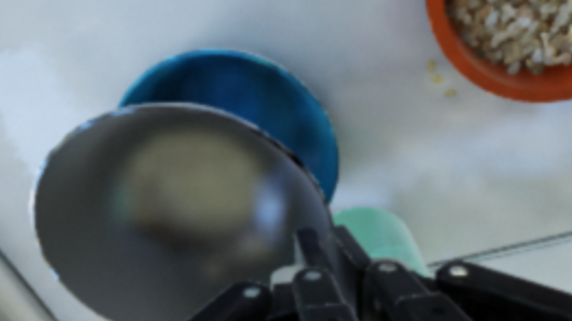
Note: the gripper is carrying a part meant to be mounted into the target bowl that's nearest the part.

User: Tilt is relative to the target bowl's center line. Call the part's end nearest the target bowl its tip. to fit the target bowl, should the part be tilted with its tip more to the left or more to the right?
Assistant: right

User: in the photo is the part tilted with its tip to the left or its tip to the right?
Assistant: left

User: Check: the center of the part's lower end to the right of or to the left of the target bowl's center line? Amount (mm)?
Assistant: Left, 9 mm

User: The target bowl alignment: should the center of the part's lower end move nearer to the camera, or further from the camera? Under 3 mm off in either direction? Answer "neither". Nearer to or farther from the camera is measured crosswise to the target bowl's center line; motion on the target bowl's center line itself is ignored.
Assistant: Nearer
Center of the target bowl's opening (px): [224, 168]
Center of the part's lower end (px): [198, 189]
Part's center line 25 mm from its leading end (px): [191, 216]
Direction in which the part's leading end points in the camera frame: [0.02, -0.55, 0.83]
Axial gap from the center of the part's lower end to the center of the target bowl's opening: 4 mm
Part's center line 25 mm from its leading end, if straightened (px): [189, 216]
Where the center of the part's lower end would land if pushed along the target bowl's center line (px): [200, 185]
